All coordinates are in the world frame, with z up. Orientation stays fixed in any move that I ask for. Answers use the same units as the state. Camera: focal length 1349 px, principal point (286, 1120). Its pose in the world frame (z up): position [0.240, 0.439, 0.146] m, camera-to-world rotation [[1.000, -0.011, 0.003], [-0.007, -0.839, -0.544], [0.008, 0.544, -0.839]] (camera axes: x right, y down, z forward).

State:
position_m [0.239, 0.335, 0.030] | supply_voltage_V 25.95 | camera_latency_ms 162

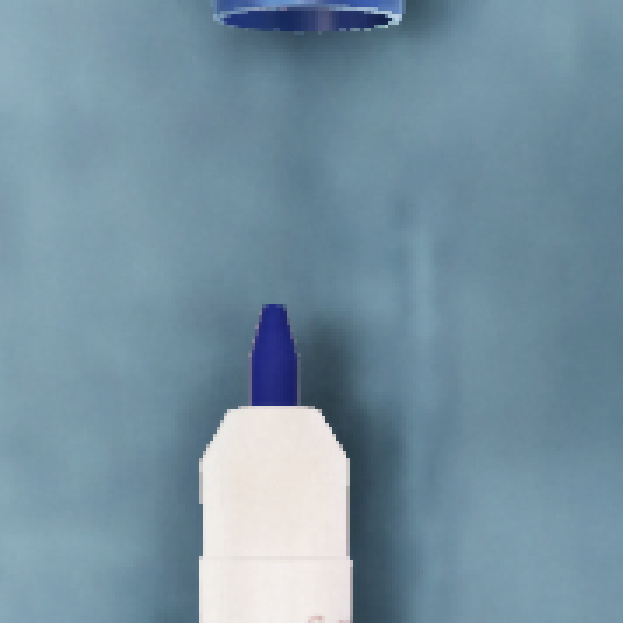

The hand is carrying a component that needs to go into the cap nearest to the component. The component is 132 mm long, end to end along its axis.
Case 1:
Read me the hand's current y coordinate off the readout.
0.335 m
